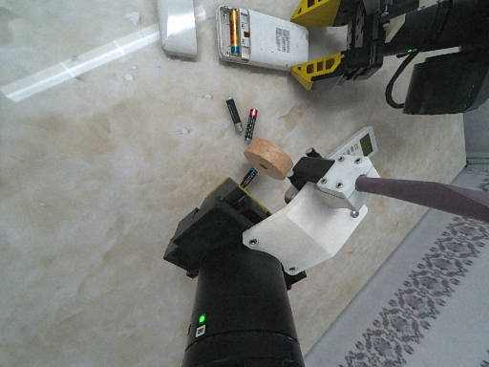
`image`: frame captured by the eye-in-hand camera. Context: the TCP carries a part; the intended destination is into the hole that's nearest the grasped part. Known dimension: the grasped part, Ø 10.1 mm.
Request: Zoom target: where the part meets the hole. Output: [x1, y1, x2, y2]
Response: [200, 100, 300, 200]
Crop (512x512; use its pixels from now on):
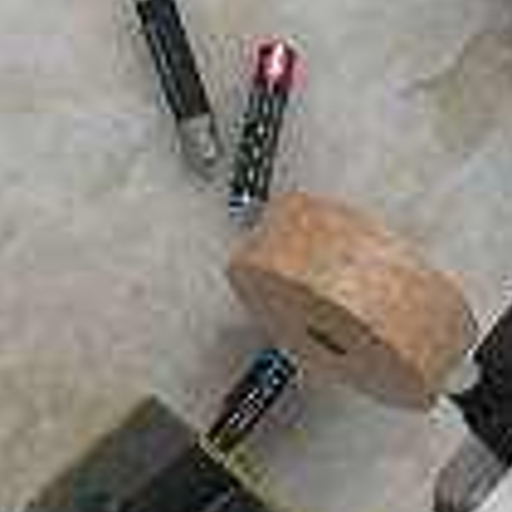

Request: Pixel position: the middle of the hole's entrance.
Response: (325, 341)

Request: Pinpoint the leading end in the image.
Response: (282, 358)

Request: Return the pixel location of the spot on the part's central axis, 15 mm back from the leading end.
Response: (242, 409)

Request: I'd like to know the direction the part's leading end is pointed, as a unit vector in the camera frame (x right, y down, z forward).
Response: [0.61, -0.79, 0.13]

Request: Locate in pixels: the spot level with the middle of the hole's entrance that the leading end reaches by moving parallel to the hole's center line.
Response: (299, 333)

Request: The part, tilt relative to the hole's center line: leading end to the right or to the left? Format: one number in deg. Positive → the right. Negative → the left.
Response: +3

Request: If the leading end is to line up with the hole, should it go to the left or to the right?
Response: Right

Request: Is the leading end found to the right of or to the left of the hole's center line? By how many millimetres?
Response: Left, 5.9 mm

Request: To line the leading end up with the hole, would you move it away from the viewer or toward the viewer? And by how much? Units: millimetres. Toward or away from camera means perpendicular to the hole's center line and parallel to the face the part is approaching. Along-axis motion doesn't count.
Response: Unclear from this view: somewhere between 13.0 mm toward and 5.0 mm away. I'd look again from closer, or from another side.
